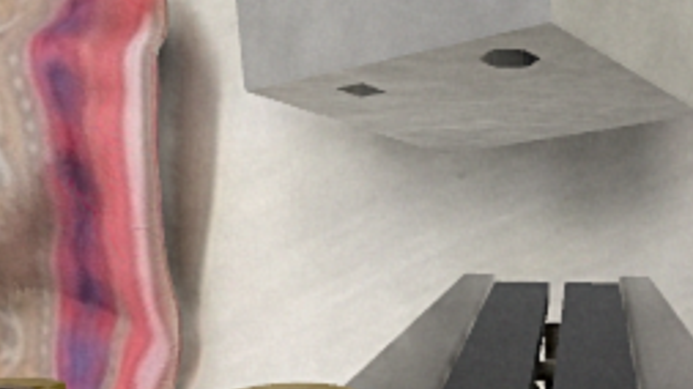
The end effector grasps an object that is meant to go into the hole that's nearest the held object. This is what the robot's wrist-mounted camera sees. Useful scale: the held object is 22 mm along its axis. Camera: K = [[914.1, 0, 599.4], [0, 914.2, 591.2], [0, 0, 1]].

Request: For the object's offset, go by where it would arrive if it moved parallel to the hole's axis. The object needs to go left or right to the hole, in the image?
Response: Left

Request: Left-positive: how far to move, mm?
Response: 5.4 mm

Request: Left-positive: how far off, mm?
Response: -5.4 mm

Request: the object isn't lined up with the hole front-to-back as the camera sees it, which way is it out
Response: forward, toward the camera

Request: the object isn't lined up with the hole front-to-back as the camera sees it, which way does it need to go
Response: back, away from the camera

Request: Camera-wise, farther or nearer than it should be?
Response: Nearer
